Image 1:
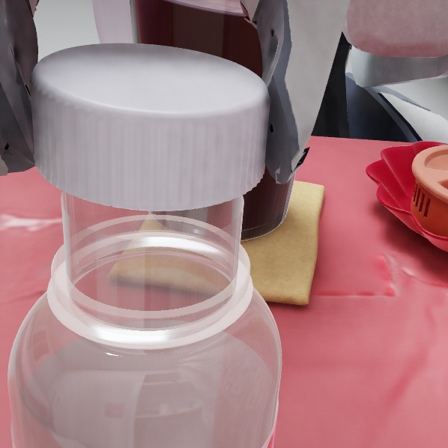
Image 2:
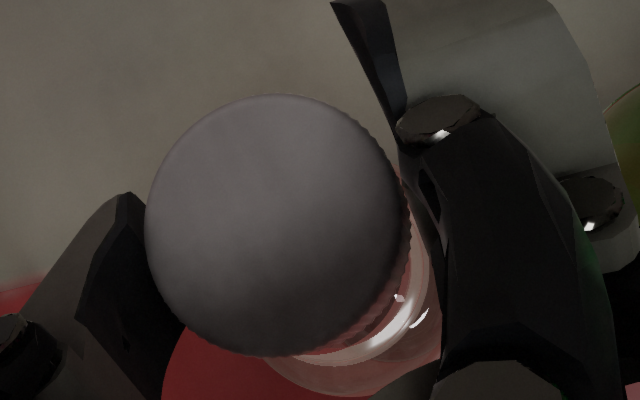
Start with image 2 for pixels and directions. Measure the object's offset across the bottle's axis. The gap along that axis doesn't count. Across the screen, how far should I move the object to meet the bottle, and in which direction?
0.8 mm to the right
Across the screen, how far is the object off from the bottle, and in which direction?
0.8 mm to the left
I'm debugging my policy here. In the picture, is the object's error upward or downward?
Upward
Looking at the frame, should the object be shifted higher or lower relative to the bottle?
Lower
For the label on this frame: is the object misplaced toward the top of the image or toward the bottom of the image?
Top
